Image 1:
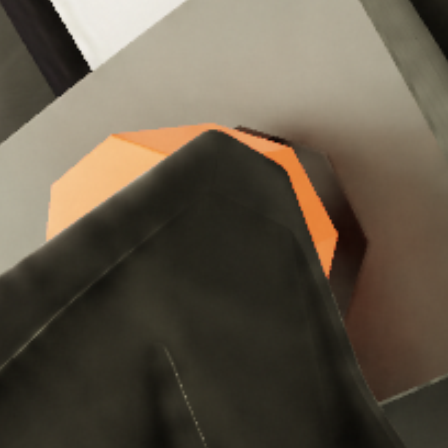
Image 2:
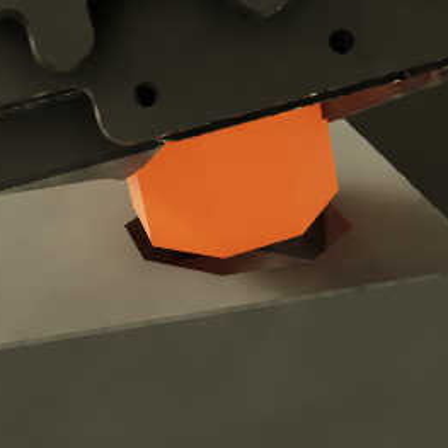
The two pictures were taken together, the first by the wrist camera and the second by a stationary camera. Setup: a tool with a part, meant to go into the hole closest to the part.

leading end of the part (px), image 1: (231, 241)
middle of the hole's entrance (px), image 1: (247, 250)
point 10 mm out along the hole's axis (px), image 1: (210, 253)
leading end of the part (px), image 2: (234, 200)
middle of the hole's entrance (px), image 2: (236, 226)
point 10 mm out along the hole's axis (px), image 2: (233, 165)
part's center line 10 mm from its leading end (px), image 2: (223, 144)
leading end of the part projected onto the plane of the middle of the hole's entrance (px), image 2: (235, 222)
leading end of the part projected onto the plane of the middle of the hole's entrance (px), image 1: (245, 240)
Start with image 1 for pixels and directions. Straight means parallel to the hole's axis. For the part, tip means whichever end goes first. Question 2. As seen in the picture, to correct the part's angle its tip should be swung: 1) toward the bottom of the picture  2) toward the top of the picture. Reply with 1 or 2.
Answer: 1
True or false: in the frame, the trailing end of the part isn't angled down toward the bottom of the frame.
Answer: False
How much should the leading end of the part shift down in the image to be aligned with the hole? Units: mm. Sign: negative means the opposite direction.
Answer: 1
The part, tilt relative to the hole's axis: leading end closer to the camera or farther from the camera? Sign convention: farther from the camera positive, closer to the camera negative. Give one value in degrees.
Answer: -5.8
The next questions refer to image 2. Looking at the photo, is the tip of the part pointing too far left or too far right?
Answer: It's pointing too far right.
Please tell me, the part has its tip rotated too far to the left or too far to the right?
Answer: Too far to the right.
